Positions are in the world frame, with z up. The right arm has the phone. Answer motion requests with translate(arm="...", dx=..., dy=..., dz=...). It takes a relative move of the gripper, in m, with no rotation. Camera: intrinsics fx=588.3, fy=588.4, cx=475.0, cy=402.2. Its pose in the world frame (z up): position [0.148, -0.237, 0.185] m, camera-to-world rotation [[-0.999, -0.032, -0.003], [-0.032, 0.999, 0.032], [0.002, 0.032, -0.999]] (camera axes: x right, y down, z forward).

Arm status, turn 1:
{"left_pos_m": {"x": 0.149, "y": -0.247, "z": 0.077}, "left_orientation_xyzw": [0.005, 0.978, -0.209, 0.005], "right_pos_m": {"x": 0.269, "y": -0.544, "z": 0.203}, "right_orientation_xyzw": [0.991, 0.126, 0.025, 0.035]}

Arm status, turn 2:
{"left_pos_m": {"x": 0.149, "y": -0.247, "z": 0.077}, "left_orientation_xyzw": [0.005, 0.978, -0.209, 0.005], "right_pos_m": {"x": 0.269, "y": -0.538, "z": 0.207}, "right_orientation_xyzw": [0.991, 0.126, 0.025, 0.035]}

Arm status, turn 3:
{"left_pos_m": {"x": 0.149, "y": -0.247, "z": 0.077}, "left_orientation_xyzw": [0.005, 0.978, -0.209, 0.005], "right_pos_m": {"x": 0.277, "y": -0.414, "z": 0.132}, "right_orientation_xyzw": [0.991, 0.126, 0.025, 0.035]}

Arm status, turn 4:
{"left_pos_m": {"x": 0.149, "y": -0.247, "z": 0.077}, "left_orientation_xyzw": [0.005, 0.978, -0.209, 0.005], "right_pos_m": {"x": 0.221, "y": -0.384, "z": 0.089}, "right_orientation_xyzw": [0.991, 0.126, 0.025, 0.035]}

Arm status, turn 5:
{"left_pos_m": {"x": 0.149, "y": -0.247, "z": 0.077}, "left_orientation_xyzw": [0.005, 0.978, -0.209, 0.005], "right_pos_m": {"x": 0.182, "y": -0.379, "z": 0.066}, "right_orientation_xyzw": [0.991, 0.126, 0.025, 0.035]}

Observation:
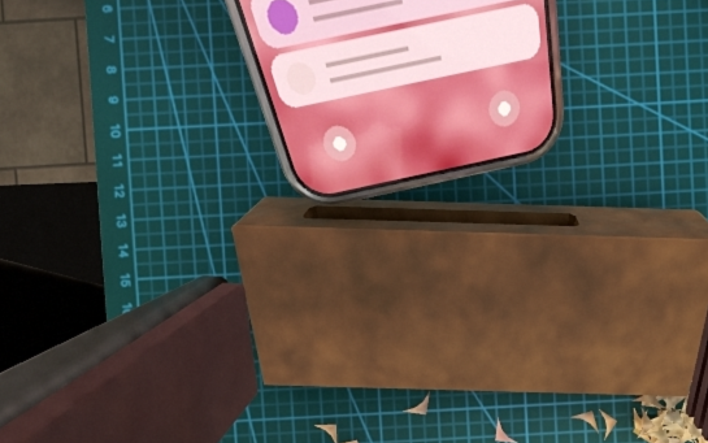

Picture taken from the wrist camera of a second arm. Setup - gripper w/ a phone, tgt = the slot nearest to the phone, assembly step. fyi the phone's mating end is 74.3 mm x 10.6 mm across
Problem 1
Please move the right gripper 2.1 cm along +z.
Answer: translate(arm="right", dx=0.000, dy=0.000, dz=0.021)

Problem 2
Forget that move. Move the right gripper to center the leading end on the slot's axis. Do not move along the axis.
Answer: translate(arm="right", dx=-0.003, dy=0.001, dz=0.002)
